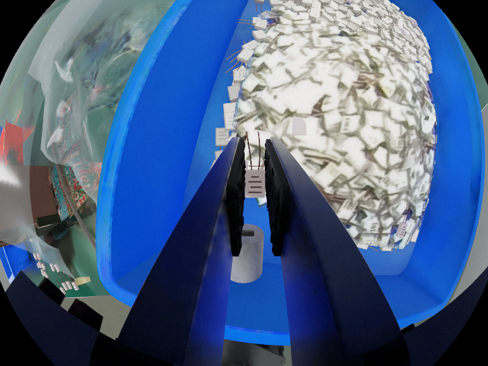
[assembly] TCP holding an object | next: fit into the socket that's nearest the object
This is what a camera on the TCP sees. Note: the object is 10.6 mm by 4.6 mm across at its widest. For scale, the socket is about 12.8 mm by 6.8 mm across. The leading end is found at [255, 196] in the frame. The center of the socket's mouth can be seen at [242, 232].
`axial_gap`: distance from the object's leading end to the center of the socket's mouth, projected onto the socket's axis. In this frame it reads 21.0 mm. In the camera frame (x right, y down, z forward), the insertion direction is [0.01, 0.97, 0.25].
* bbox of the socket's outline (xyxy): [230, 229, 254, 236]
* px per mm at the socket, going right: 1.8
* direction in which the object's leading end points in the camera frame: [0.02, 0.97, 0.23]
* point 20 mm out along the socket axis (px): [242, 200]
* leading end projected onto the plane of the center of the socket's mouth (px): [254, 230]

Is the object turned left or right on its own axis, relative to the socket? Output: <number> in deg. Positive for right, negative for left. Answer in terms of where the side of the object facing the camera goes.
-1.4

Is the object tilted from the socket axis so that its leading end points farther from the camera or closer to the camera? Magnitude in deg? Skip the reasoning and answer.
1.1 degrees closer

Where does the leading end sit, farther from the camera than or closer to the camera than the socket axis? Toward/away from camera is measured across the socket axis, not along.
farther

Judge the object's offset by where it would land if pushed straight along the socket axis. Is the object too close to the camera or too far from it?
Too far
